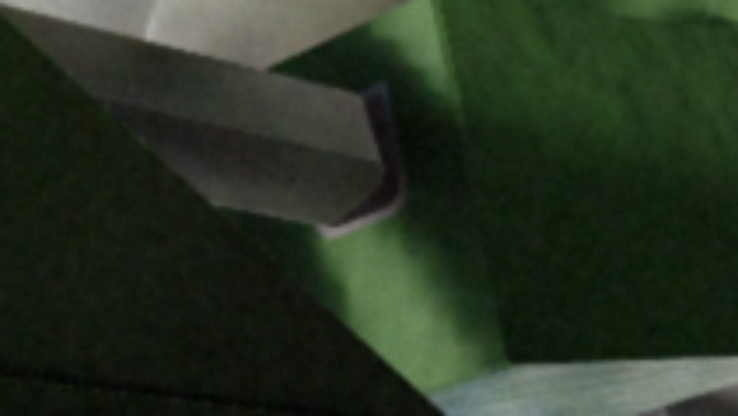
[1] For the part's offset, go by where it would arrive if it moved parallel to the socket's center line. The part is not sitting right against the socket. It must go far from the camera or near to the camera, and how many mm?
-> Far from the camera, by 1.8 mm.
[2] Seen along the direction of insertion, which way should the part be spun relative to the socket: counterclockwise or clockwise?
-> It should be spun clockwise.
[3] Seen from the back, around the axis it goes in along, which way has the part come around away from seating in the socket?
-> Counterclockwise
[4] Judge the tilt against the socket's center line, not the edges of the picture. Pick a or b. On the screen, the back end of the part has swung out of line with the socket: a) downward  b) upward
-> b
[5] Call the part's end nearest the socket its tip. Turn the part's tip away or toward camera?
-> away
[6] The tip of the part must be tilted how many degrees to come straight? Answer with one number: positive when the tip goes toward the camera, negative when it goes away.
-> -4.7°
